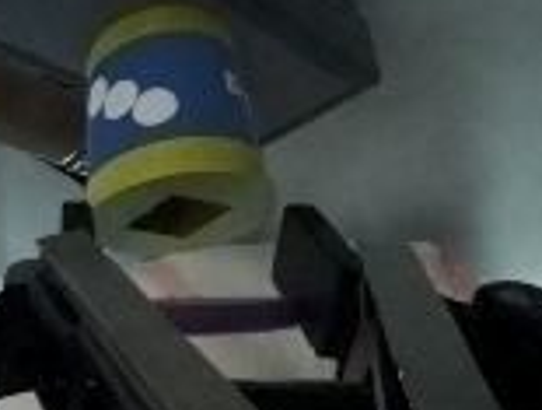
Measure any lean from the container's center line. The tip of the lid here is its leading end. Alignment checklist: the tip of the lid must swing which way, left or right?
left

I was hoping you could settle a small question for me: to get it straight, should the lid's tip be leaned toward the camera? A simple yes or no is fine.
No

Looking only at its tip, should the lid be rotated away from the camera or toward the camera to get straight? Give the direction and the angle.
Away from the camera, 19°
